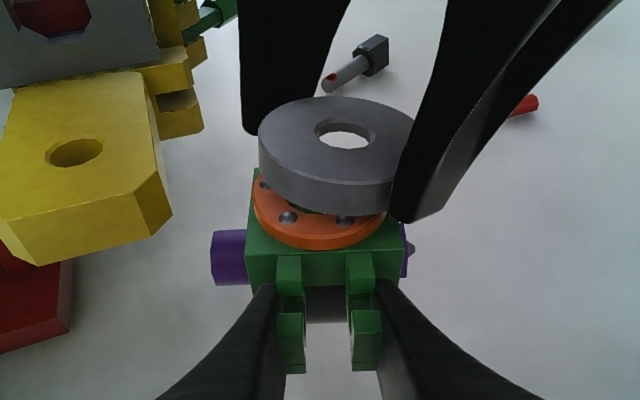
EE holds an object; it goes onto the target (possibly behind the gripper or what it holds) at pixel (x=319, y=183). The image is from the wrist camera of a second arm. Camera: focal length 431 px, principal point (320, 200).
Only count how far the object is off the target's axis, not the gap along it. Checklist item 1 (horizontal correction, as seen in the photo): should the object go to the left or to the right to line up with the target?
Left
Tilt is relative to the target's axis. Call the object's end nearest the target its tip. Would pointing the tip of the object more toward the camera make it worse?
Yes
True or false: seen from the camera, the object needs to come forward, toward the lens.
True
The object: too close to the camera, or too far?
Too far
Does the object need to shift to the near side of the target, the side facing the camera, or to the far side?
near
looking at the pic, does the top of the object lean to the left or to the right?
right
